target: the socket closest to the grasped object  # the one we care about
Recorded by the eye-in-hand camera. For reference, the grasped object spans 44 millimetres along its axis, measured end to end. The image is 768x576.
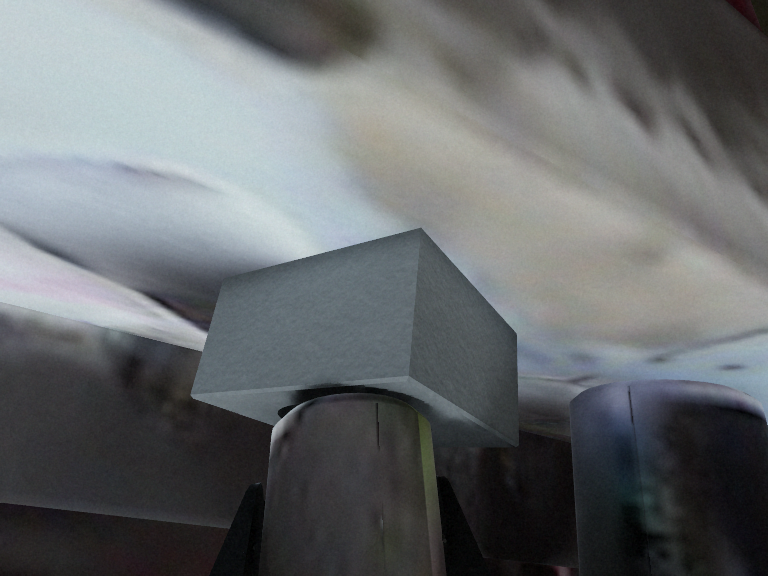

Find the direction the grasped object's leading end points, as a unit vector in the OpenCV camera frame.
[-0.04, -0.80, 0.60]
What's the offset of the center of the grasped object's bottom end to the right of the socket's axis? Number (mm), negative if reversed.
-0.5
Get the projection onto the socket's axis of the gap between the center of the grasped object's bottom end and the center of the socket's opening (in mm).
2.9 mm
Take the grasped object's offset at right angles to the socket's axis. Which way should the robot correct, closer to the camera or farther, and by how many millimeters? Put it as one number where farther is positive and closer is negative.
+16.5 mm
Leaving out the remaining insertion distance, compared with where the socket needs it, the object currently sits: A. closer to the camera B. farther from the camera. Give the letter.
A
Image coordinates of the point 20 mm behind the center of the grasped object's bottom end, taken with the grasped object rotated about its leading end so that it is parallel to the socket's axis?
x=333, y=554
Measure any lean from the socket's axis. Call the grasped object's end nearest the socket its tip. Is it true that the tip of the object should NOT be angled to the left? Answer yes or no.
yes
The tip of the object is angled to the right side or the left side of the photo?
It is angled to the left side.
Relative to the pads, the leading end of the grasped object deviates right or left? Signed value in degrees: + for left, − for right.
0
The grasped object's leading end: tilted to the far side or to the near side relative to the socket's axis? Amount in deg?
far side, 10 degrees
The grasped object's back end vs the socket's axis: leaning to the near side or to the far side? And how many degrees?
near side, 10 degrees
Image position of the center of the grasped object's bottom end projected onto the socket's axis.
x=352, y=438
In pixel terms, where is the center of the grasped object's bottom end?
x=351, y=420
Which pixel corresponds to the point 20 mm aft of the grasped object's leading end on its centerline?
x=351, y=554
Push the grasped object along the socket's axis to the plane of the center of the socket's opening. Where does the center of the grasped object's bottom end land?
x=353, y=403
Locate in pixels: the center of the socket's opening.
x=354, y=423
